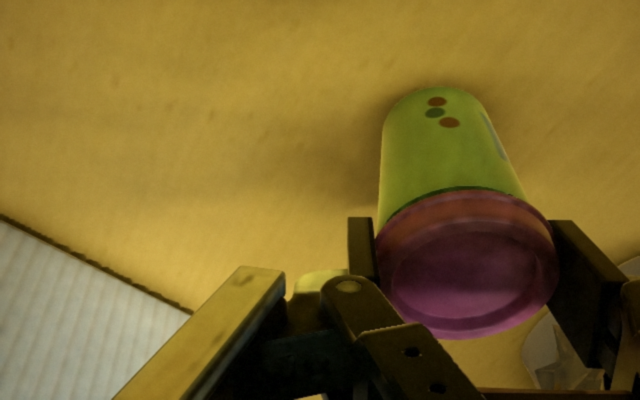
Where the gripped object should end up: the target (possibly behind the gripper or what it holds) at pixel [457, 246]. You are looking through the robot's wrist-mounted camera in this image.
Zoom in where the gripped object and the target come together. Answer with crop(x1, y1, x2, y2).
crop(320, 50, 620, 350)
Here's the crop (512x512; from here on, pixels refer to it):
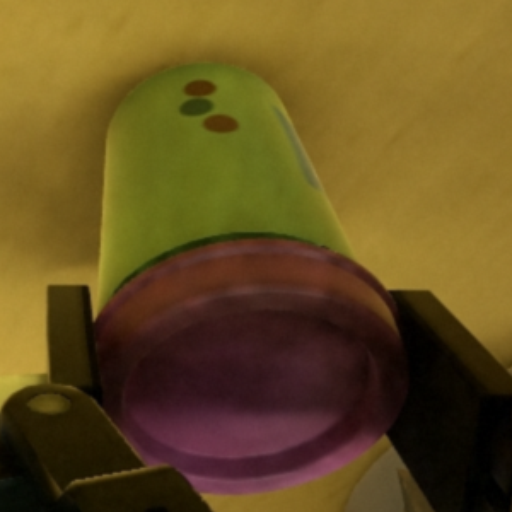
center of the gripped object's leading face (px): (239, 357)
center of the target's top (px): (234, 336)
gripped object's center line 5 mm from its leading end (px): (244, 381)
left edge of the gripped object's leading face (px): (86, 384)
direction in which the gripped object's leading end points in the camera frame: [0.02, -0.65, 0.76]
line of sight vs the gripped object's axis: 48°
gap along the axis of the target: 6.3 mm
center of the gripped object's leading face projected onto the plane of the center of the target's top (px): (233, 328)

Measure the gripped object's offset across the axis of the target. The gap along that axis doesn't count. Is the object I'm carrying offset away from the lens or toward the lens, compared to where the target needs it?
It's offset toward the lens.

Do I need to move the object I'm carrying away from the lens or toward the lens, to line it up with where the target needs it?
I need to move it away from the lens.

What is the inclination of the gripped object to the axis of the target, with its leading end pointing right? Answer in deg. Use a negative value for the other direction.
-1

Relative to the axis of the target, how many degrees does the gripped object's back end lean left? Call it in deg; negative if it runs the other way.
-1
